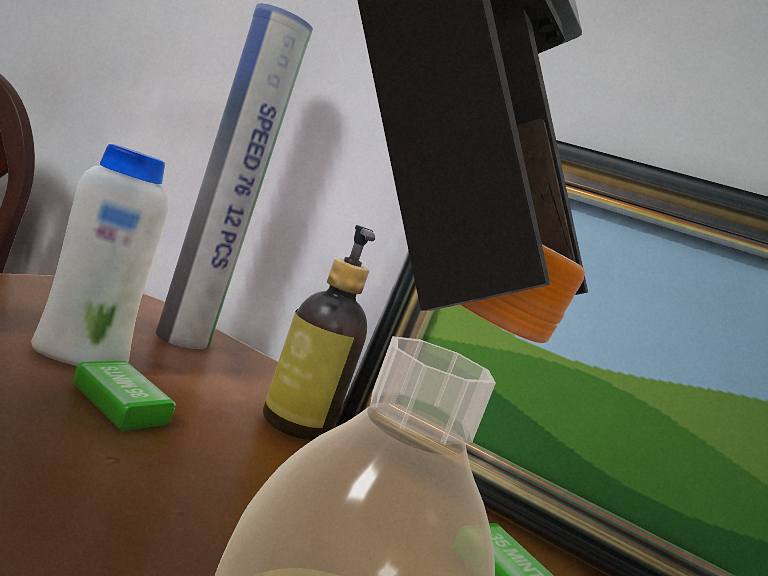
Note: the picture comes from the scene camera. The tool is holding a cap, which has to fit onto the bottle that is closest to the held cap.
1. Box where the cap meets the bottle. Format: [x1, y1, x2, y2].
[320, 230, 560, 470]
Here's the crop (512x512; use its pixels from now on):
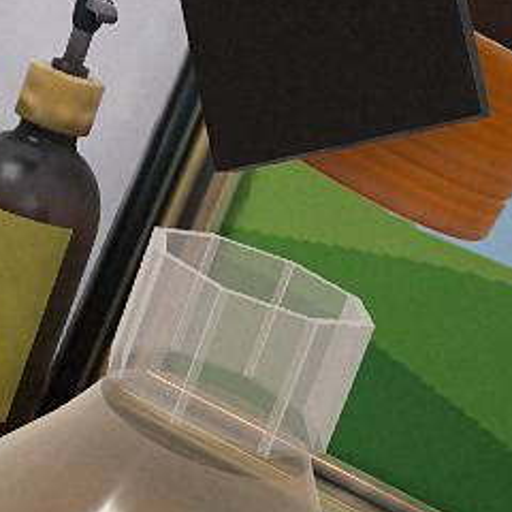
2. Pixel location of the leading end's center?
(354, 165)
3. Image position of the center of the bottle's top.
(260, 274)
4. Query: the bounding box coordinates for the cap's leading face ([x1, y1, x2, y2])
[228, 93, 483, 243]
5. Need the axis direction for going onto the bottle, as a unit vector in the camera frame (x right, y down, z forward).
[-0.33, 0.93, 0.14]
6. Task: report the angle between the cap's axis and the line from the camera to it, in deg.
81°
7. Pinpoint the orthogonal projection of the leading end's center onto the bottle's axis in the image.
(307, 152)
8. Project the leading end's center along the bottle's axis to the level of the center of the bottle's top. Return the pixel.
(308, 284)
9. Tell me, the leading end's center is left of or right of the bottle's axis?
right
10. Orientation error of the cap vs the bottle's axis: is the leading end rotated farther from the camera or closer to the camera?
farther
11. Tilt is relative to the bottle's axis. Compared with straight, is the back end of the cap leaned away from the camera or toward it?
Toward the camera
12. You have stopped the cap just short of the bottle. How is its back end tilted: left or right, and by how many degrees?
Right, 9°
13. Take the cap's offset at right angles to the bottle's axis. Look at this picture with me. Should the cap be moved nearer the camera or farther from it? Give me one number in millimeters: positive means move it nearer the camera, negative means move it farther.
+4.2 mm
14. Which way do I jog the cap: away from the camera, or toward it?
toward
